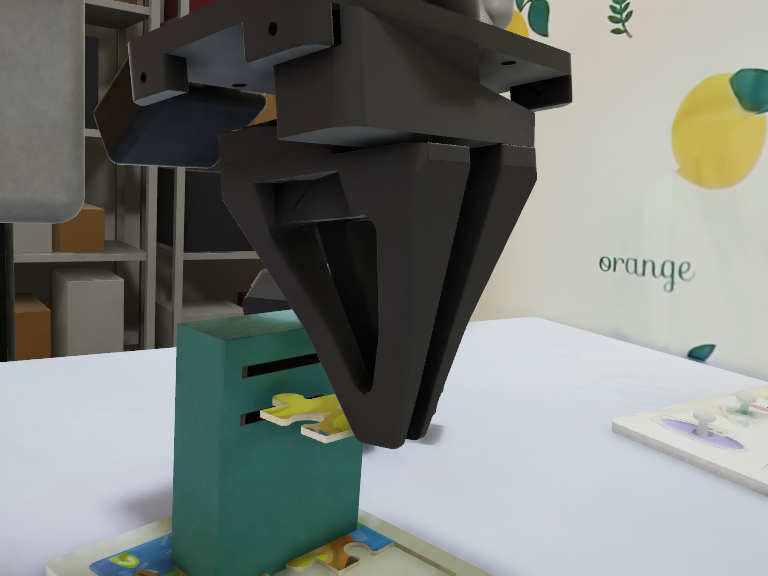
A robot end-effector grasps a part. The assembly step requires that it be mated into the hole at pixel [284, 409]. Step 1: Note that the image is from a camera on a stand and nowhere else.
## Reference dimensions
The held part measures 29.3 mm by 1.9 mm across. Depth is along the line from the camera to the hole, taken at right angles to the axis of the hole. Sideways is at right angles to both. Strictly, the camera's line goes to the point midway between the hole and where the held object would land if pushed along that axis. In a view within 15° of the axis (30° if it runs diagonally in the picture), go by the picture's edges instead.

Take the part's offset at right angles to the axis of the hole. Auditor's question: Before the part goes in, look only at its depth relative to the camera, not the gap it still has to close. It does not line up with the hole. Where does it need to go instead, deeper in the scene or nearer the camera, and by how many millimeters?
Deeper in the scene, 8.0 mm
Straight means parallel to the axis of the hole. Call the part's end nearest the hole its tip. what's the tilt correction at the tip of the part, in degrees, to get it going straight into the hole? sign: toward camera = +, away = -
+4°
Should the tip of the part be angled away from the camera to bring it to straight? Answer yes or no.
no
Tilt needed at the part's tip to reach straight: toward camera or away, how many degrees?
Toward, 4°
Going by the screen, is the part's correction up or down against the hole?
The correction is down on the screen.
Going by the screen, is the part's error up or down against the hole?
The error is up on the screen.
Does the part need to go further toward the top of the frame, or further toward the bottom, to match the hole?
Further toward the bottom
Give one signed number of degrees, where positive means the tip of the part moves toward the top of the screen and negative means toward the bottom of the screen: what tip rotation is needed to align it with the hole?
2
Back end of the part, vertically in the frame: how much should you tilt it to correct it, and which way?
2°, down
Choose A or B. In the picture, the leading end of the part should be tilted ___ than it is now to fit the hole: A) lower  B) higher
B
